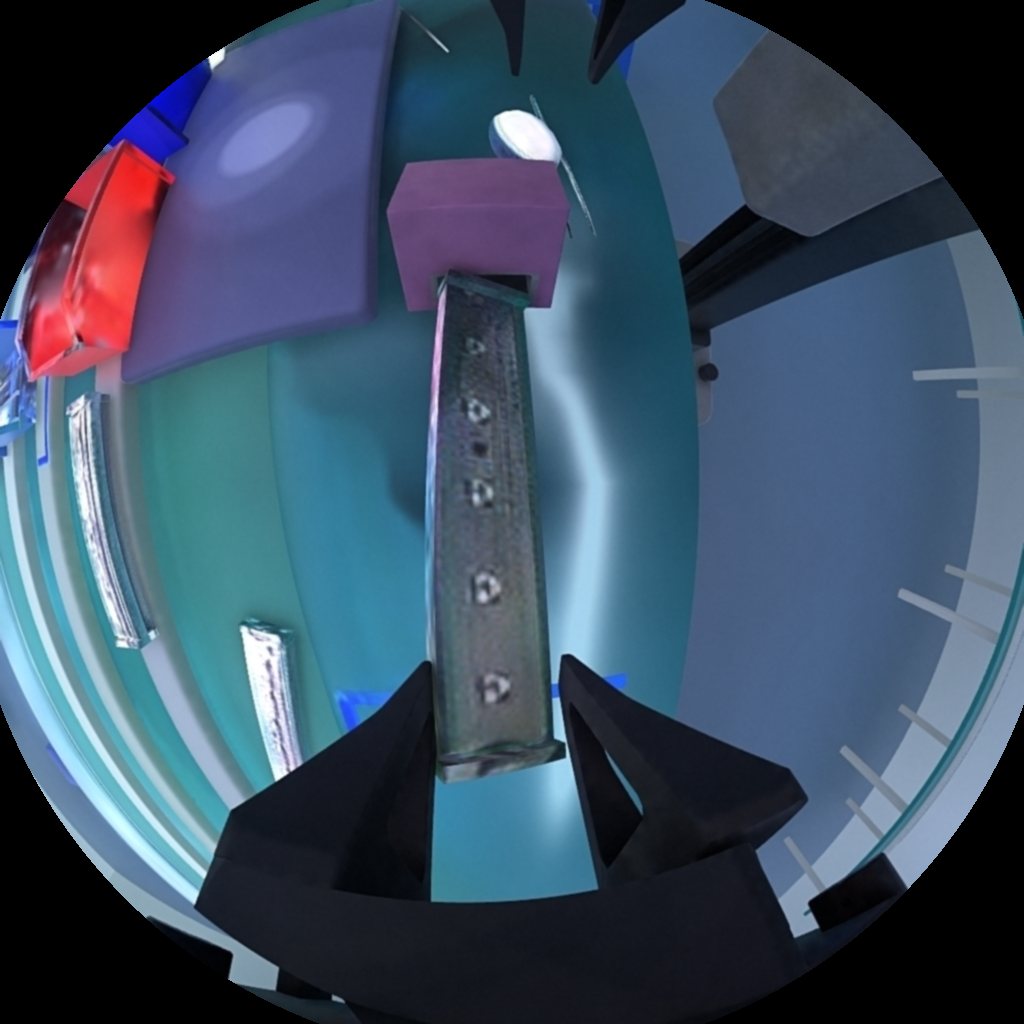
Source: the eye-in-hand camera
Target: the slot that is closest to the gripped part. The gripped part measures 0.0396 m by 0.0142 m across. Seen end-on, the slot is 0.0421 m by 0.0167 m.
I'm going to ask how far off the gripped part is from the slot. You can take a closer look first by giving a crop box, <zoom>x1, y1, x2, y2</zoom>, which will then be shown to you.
<zoom>260, 250, 670, 660</zoom>
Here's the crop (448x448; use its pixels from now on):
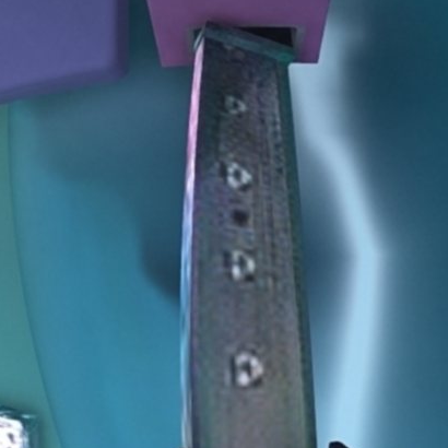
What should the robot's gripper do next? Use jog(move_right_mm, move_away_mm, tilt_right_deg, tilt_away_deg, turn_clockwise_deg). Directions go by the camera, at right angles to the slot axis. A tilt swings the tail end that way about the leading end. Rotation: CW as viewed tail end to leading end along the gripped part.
jog(-0.1, 0.2, 0, 2, -24)
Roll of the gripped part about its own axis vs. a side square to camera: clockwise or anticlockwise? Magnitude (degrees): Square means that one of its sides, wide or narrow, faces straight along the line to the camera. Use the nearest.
Clockwise, 24 deg
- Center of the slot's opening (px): (245, 41)
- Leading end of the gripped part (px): (245, 44)
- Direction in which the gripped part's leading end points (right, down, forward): [-0.05, -0.95, 0.29]
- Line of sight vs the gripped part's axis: 39 deg
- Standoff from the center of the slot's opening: 2.1 mm
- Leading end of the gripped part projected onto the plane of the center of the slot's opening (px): (245, 41)
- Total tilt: 2 deg
